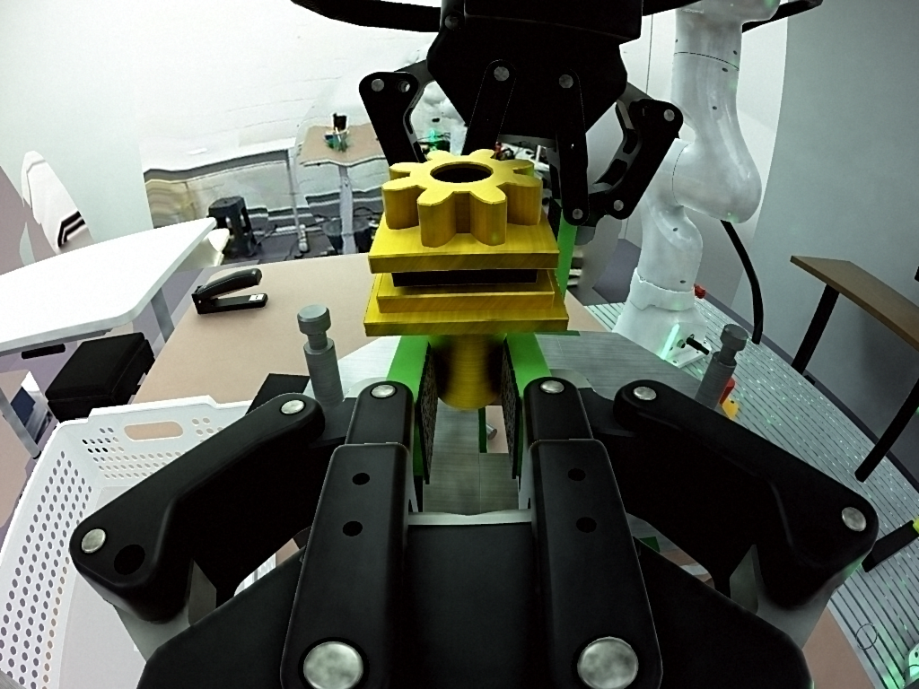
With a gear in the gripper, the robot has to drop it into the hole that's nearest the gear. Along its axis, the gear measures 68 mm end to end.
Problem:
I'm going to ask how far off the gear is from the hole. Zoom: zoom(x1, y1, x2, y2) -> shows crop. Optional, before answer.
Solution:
zoom(200, 20, 710, 530)
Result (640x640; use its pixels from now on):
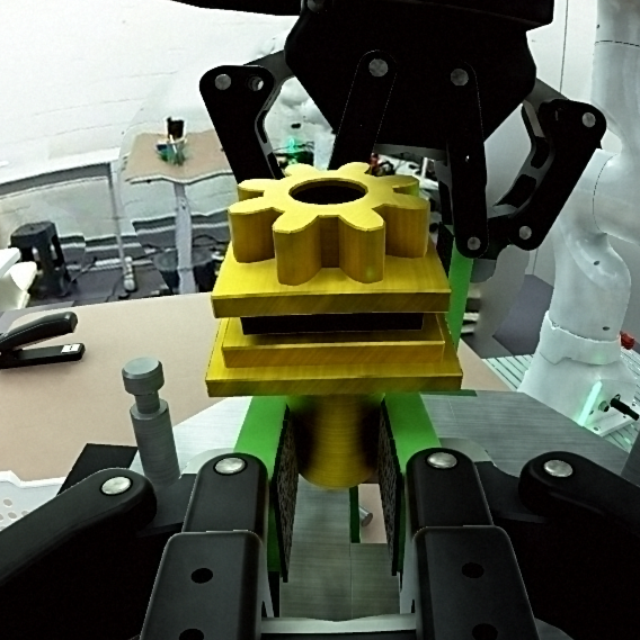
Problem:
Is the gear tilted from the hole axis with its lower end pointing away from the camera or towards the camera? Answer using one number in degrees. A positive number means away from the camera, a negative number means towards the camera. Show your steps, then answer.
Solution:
If it were straight, the gear would be seen about 51° from end-on
It's seen about 39° from end-on
Its rear end leans 51 - 39 = 12° towards the camera, so its lower end points away from the camera
Answer: +12
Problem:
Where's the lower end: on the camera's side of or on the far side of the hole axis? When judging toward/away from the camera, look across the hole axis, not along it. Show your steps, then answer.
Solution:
Lower end at [336, 454], hole at [415, 492]
Gap along the axis ≈ 13.3 mm
Pushed straight in, it lands at [334, 492]
Its miss has a component of 10.6 px towards the camera
Scale that way ≈ 2.51 px/mm
Offset = 10.6 / 2.51 = 4.2 mm
Answer: Camera's side
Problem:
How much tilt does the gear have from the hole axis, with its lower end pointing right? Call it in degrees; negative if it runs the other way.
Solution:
+2
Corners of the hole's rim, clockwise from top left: [347, 449], [466, 452], [493, 541], [350, 542]
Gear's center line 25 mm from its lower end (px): [334, 381]
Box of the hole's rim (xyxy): [347, 449, 493, 542]
